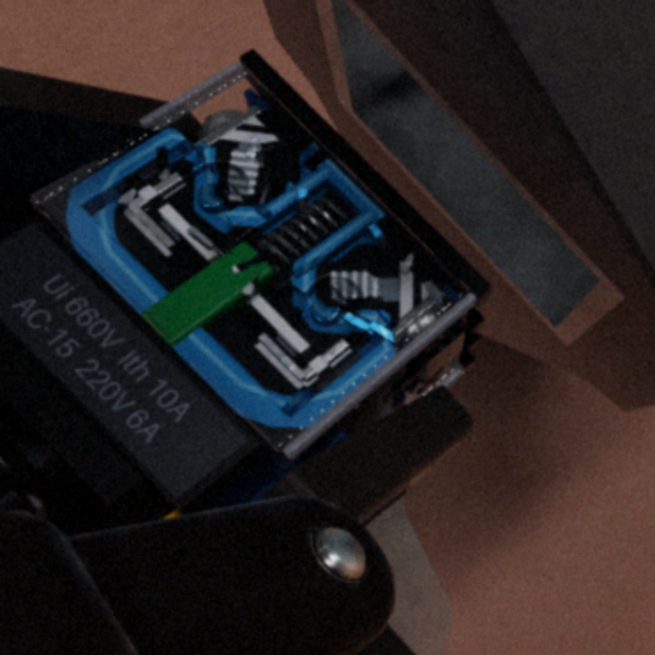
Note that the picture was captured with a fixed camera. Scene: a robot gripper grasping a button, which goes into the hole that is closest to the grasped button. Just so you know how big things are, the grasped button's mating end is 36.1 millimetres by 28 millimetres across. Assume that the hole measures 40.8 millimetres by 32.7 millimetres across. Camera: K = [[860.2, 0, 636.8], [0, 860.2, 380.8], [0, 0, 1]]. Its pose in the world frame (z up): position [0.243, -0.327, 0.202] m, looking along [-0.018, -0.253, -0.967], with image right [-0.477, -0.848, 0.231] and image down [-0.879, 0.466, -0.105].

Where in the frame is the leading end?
[377, 226]

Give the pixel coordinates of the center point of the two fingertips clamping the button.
[287, 319]

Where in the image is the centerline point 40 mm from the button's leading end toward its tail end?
[76, 452]

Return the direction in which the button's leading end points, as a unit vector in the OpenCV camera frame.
[0.66, -0.65, 0.38]

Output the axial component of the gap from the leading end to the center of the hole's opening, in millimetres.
10.8 mm

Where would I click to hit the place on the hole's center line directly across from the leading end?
[393, 241]

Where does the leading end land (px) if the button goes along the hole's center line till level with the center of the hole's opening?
[444, 170]

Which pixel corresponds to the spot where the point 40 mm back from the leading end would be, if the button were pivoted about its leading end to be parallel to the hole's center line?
[96, 457]

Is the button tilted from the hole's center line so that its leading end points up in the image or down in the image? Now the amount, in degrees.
Down, 2°

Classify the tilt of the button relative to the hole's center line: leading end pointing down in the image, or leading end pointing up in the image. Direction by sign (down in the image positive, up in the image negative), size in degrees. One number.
2

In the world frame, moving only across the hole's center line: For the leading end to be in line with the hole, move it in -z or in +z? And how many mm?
+z, 1.2 mm

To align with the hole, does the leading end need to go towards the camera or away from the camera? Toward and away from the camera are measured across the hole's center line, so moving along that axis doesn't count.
Towards

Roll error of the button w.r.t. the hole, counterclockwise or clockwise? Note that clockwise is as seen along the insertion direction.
Counterclockwise

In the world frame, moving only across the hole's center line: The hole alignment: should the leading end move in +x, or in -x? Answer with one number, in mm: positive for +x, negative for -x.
-2.7

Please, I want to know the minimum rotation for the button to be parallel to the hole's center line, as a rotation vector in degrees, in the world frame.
[-8, -2, 0]

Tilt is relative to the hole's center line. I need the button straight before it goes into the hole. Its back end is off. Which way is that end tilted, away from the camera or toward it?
Toward the camera.

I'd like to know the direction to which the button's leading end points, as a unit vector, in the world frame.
[0.25, -0.96, -0.15]

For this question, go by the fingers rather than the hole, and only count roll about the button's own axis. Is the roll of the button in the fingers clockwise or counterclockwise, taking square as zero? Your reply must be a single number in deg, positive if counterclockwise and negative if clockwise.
7

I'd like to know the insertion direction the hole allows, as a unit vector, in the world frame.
[0.26, -0.97, 0.00]
